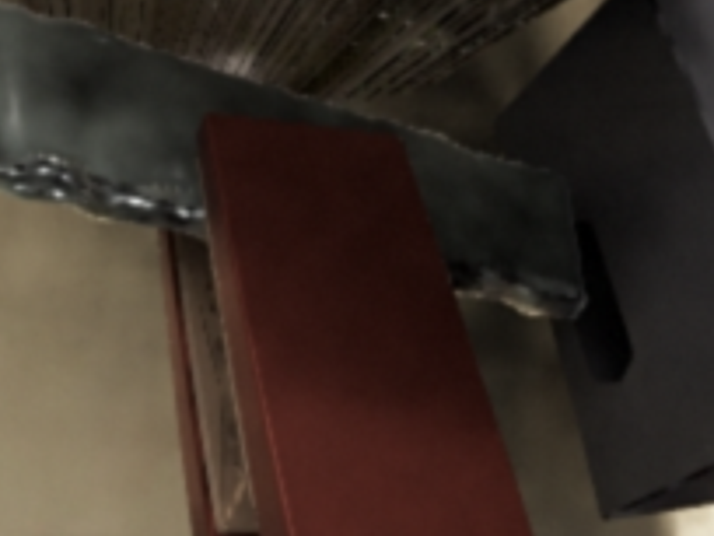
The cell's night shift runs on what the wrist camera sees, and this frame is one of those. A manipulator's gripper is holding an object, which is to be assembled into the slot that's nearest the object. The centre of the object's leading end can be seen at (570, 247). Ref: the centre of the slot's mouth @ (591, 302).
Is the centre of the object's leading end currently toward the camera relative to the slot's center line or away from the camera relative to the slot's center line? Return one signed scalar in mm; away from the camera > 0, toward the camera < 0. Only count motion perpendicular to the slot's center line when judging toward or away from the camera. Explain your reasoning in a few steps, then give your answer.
Leading end at (570, 247), slot at (591, 302)
Gap along the axis ≈ 3.7 mm
Pushed straight in, it lands at (590, 250)
Its miss has a component of 5.6 px away from the camera
Scale that way ≈ 4.95 px/mm
Offset = 5.6 / 4.95 = 1.1 mm
Answer: 1.1

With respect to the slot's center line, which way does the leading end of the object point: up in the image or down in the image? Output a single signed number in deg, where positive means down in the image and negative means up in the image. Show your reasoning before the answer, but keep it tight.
Leading end at (570, 247)
50 mm back along its center line: (209, 146)
If it were straight, that would be at (212, 204)
The difference has a component of 59.6 px up in the image
At about 9.1 px/mm, that's 59.6 / 9.1 = 6.5 mm
Its rear end leans asin(6.5 / 50) = 7° that way, so its leading end points down in the image
Answer: 7

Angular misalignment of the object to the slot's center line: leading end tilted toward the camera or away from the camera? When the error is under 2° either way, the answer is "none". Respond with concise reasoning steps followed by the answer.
If it were straight, the object would be seen about 49° from end-on
It's seen about 56° from end-on
Its rear end leans 56 - 49 = 7° away from the camera, so its leading end points toward the camera
Answer: Toward

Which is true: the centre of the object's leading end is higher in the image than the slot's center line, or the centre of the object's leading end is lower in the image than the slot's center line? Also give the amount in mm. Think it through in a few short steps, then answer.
Leading end at (570, 247), slot at (591, 302)
Gap along the axis ≈ 3.7 mm
Pushed straight in, it lands at (590, 250)
Its miss has a component of 51.8 px up in the image
Scale that way ≈ 7.43 px/mm
Offset = 51.8 / 7.43 = 7.0 mm
Answer: 7.0 mm higher
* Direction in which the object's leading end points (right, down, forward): [0.91, 0.25, 0.34]
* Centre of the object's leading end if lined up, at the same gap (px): (570, 300)
